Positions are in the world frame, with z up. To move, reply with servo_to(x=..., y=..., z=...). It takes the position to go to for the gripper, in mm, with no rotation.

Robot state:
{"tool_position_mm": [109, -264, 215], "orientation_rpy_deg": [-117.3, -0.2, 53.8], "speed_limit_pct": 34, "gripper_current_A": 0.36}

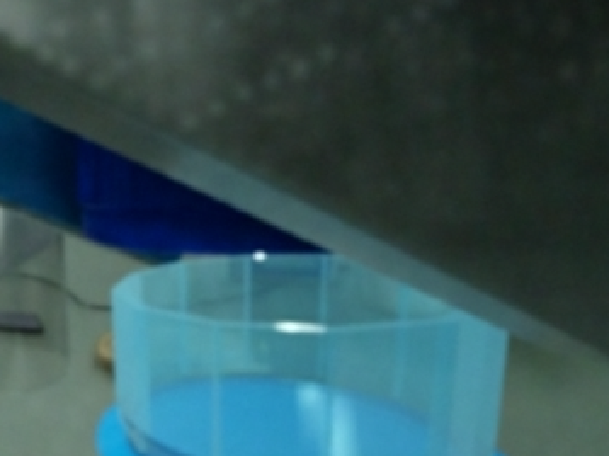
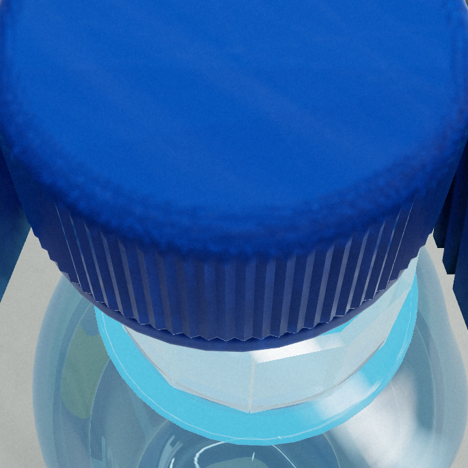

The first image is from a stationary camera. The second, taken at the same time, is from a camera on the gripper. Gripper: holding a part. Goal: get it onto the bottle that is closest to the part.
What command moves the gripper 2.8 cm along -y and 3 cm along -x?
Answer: servo_to(x=79, y=-292, z=215)
